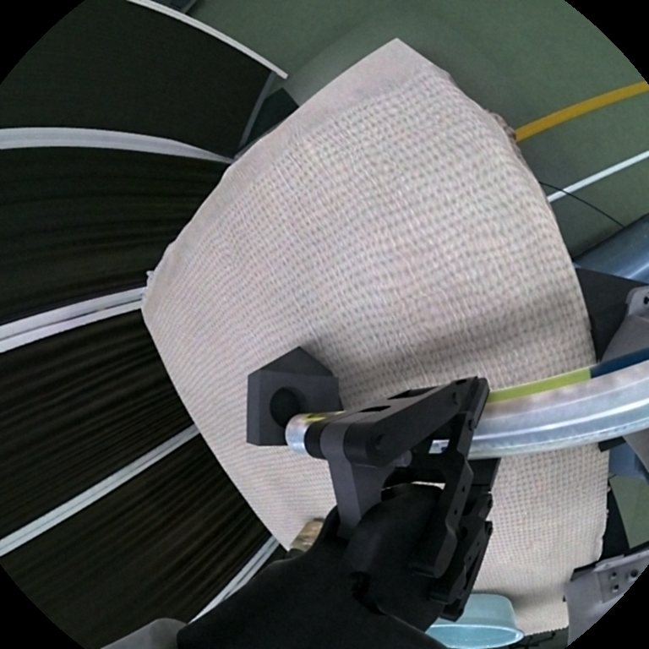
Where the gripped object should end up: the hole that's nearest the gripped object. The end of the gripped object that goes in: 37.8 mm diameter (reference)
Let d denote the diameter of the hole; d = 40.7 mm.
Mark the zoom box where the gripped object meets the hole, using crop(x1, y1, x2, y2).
crop(240, 330, 410, 500)
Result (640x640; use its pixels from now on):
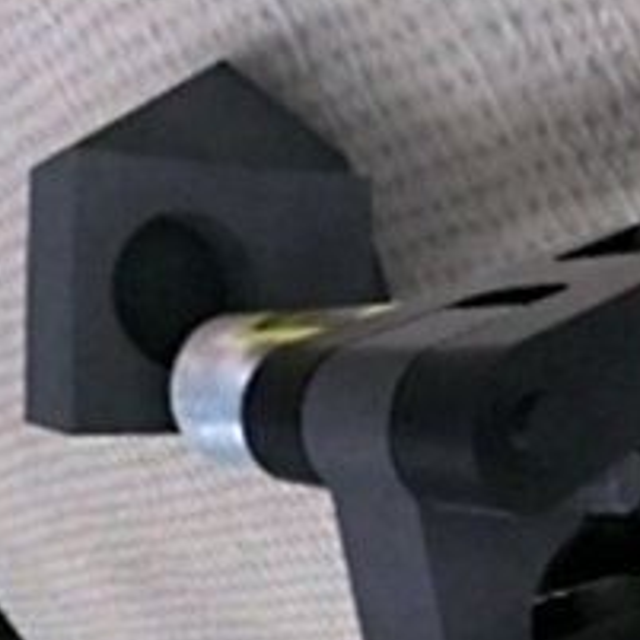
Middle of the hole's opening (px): (187, 290)
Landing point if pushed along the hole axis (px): (222, 389)
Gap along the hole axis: 4.7 mm
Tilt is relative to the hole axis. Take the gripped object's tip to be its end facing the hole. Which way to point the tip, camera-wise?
Away from the camera.
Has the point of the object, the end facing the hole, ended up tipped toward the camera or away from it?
Toward the camera
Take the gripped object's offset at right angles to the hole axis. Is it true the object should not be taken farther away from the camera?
Yes
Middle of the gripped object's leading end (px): (231, 389)
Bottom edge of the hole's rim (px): (188, 370)
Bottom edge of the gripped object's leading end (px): (233, 463)
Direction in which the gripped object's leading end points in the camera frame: [-0.67, 0.27, 0.69]
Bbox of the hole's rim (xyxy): [111, 210, 259, 370]
